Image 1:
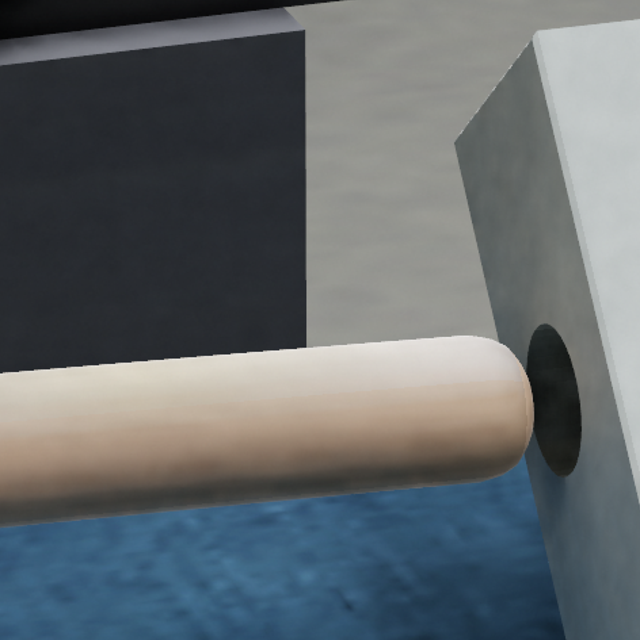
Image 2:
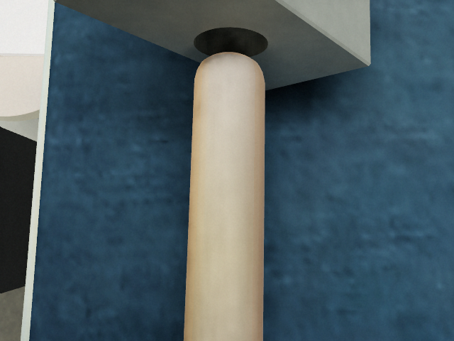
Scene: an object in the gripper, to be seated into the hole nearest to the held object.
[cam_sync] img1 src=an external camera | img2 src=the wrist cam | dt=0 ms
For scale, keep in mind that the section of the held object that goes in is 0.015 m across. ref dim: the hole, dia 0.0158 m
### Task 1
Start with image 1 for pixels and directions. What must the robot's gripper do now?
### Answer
Tilt the object's back end 3 degrees down in the image, pivoting on its leading end. Then slide it straight in.
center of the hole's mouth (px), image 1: [553, 400]
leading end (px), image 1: [520, 404]
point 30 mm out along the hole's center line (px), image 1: [267, 440]
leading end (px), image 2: [230, 60]
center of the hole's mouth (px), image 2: [230, 44]
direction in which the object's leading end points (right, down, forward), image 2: [0.04, -0.99, 0.17]
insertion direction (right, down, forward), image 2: [0.03, -0.99, 0.12]
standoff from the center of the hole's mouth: 4 mm
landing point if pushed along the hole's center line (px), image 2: [230, 44]
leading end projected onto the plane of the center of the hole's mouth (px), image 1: [553, 400]
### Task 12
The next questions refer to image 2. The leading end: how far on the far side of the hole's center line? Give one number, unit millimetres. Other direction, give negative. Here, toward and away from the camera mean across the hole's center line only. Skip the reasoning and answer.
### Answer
0
